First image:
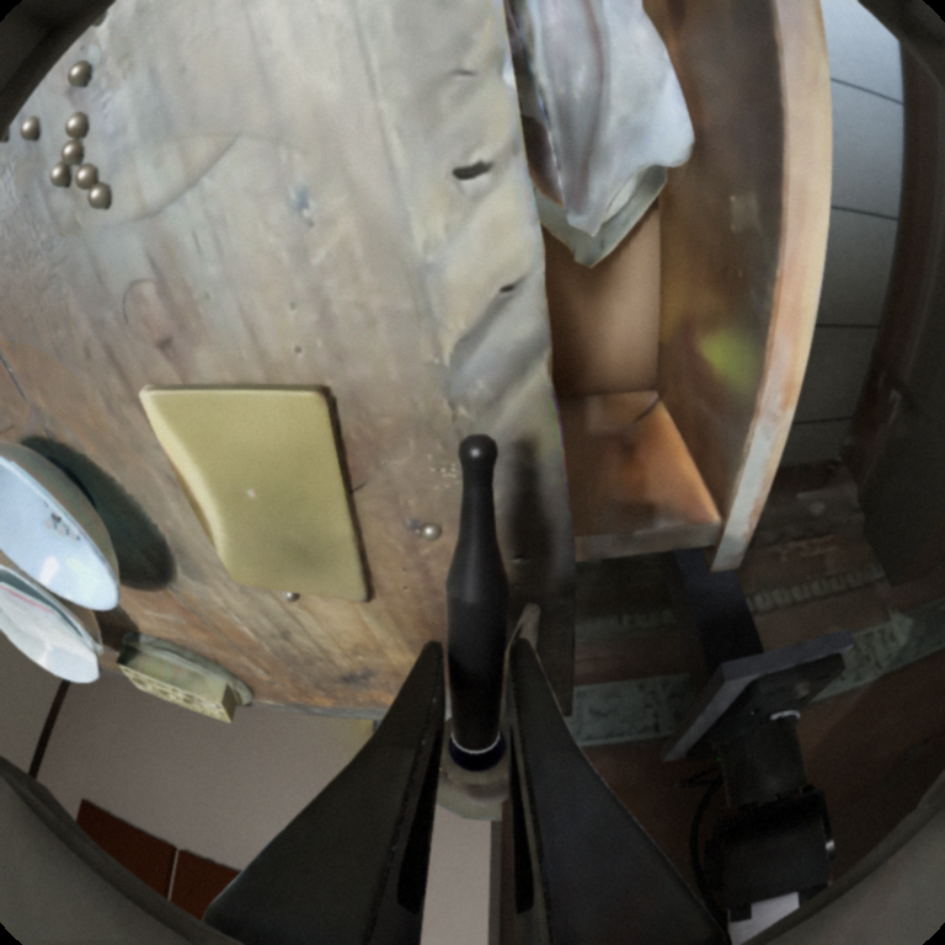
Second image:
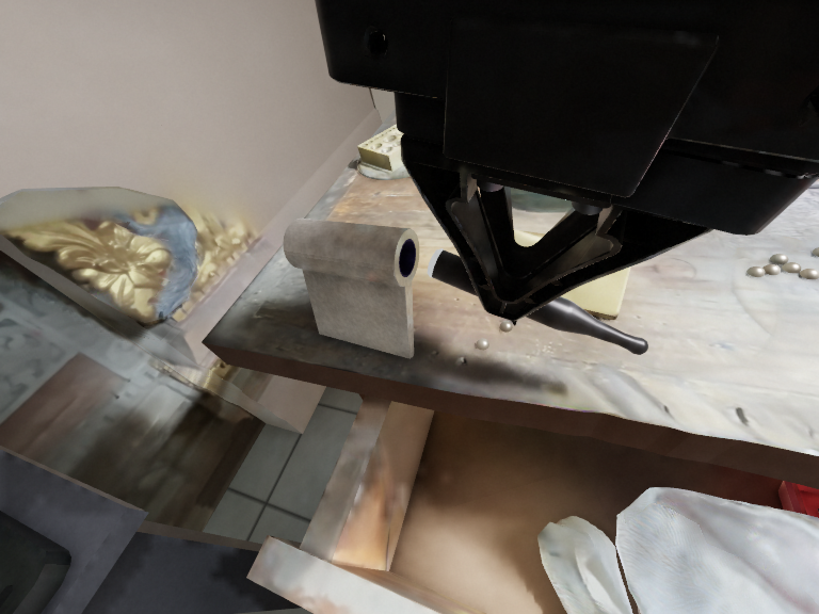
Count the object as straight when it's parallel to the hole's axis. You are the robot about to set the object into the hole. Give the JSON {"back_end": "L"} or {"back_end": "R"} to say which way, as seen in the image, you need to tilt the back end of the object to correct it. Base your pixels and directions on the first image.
{"back_end": "L"}

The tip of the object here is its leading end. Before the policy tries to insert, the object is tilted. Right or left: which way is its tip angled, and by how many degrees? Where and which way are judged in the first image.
Left, 4 degrees

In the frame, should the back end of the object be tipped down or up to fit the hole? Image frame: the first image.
down

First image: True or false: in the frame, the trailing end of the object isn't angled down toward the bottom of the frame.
True

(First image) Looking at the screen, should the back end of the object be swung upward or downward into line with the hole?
downward
